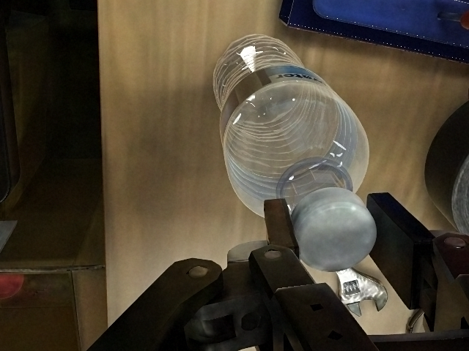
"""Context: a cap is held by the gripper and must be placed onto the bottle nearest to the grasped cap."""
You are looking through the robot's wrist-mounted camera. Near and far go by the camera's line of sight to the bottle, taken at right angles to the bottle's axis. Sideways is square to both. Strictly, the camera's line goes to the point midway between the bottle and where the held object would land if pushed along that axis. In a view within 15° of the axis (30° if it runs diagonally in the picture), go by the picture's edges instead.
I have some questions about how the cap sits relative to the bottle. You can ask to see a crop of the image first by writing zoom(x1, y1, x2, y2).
zoom(250, 120, 400, 270)
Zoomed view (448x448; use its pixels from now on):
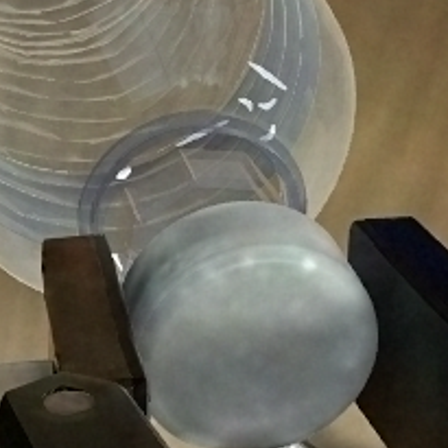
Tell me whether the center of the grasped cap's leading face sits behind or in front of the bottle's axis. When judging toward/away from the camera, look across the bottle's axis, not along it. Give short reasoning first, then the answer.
Leading end at (233, 305), bottle at (211, 253)
Gap along the axis ≈ 16.0 mm
Pushed straight on, it lands at (201, 236)
Its miss has a component of 19.2 px toward the viewer
Scale that way ≈ 7.03 px/mm
Offset = 19.2 / 7.03 = 2.7 mm
So: In front
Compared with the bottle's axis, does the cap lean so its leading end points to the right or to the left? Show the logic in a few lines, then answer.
Leading end at (233, 305)
10 mm back along its center line: (254, 358)
If it were straight, that would be at (256, 354)
The difference has a component of 3.2 px to the left
At about 9.57 px/mm, that's 3.2 / 9.57 = 0.3 mm
Its tail end leans asin(0.3 / 10) = 2° that way, so its leading end points to the right
So: Right
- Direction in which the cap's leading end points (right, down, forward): [-0.05, -0.48, 0.88]
